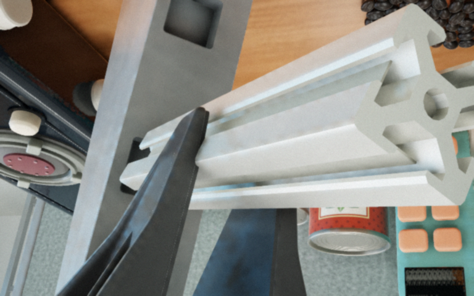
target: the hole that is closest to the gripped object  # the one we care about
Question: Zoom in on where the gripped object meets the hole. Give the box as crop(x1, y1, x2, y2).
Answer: crop(30, 40, 250, 260)
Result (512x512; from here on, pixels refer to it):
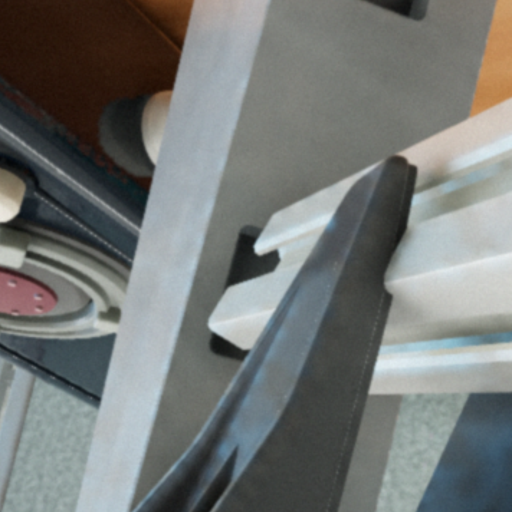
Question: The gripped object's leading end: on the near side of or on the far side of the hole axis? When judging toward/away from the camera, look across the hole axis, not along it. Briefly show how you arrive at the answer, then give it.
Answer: Leading end at [299, 303], hole at [288, 304]
Gap along the axis ≈ 24.4 mm
Pushed straight in, it lands at [258, 312]
Its miss has a component of 30.9 px to the near side
Scale that way ≈ 5.7 px/mm
Offset = 30.9 / 5.7 = 5.4 mm
Answer: near side
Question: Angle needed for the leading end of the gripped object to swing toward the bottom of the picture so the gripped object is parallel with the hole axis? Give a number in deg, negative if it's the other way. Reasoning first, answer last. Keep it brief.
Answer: Leading end at [299, 303]
50 mm back along its center line: [422, 273]
If it were straight, that would be at [422, 277]
The difference has a component of 3.4 px toward the top of the picture
At about 8.47 px/mm, that's 3.4 / 8.47 = 0.4 mm
Its rear end leans asin(0.4 / 50) = 0° that way
Answer: 0
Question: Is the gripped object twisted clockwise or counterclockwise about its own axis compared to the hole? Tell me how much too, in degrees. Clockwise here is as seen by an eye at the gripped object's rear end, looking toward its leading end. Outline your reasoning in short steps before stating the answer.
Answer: Across its leading end, its midline runs from [241, 266] to [356, 339]
Matched to the hole, that would run from [233, 284] to [363, 321]
So it's rolled about 16° clockwise
Answer: 16° clockwise
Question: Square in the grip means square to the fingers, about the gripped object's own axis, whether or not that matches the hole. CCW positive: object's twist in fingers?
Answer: -17°
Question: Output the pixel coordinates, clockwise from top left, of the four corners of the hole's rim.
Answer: [242, 222], [364, 259], [333, 385], [207, 351]
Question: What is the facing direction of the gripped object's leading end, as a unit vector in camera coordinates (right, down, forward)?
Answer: [-0.42, 0.11, 0.90]
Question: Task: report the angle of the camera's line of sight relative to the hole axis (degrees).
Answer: 17
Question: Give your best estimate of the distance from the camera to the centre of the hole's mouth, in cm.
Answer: 22.4 cm
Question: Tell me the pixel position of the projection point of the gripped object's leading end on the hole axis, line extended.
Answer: [332, 295]
